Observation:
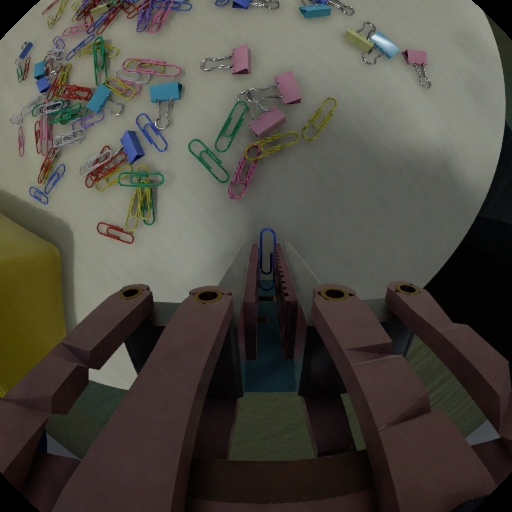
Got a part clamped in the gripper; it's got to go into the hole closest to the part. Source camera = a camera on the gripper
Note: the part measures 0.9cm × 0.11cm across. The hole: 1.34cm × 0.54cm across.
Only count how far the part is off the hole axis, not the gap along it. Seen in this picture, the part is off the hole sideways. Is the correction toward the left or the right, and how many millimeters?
Toward the left, 2.3 mm

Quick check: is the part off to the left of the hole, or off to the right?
It's off to the right.

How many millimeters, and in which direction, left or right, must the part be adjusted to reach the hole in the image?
2.3 mm, left

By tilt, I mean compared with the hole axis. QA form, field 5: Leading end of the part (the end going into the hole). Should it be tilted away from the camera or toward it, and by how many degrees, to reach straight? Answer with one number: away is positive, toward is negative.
-10°

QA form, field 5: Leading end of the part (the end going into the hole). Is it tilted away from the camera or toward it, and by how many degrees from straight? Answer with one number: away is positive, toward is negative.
10°

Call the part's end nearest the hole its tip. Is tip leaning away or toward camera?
away
